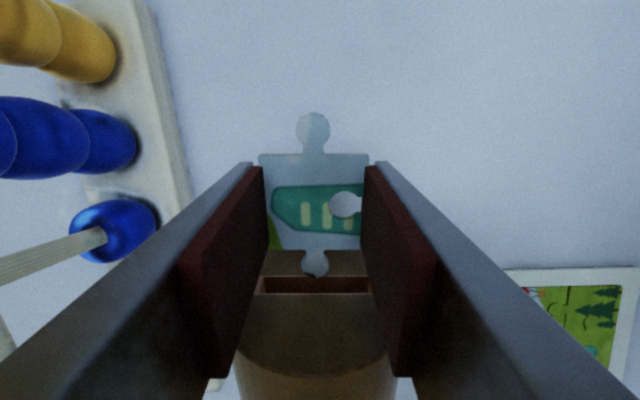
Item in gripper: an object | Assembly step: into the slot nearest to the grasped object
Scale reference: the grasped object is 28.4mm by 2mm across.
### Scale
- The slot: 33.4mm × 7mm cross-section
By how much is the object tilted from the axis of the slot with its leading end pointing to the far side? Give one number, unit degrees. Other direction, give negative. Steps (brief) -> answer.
Leading end at (315, 275)
30 mm back along its center line: (313, 186)
If it were straight, that would be at (312, 187)
The difference has a component of 1.5 px to the far side
At about 1.44 px/mm, that's 1.5 / 1.44 = 1.0 mm
Its back end leans asin(1.0 / 30) = 2° that way, so its leading end points to the near side
Final answer: -2

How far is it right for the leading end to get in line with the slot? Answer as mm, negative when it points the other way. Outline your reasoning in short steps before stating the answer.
Leading end at (315, 275), slot at (315, 284)
Gap along the axis ≈ 0.6 mm
Pushed straight in, it lands at (315, 277)
Its miss has a component of 0.5 px left
Scale that way ≈ 3.24 px/mm
Offset = 0.5 / 3.24 = 0.2 mm
Final answer: 0.2

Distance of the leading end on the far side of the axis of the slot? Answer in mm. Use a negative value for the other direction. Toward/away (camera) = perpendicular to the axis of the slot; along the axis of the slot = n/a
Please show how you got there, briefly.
Leading end at (315, 275), slot at (315, 284)
Gap along the axis ≈ 0.6 mm
Pushed straight in, it lands at (315, 277)
Its miss has a component of 7.4 px to the far side
Scale that way ≈ 2.26 px/mm
Offset = 7.4 / 2.26 = 3.3 mm
Final answer: 3.3

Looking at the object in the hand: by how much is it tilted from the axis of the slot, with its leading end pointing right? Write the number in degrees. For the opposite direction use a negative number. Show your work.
Leading end at (315, 275)
30 mm back along its center line: (313, 186)
If it were straight, that would be at (312, 187)
The difference has a component of 1.3 px right
At about 3.74 px/mm, that's 1.3 / 3.74 = 0.3 mm
Its back end leans asin(0.3 / 30) = 1° that way, so its leading end points left
Final answer: -1
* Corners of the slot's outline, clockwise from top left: (263, 277), (369, 276), (373, 292), (258, 293)
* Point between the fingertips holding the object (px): (314, 204)
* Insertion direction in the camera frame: [0.01, 0.90, 0.43]
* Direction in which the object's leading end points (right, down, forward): [0.00, 0.92, 0.40]
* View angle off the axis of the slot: 47°
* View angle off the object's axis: 51°
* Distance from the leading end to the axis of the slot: 3.3 mm
